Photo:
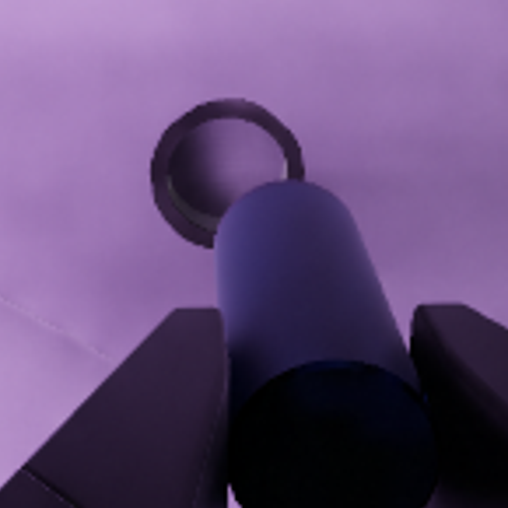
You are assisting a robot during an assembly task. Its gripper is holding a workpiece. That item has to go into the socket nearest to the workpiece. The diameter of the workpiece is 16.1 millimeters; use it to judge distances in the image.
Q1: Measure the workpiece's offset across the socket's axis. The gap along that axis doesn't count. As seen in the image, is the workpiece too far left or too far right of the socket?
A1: Too far right
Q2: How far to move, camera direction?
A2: 3.4 mm away from the camera.
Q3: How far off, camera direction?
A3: 3.4 mm too close to the camera.
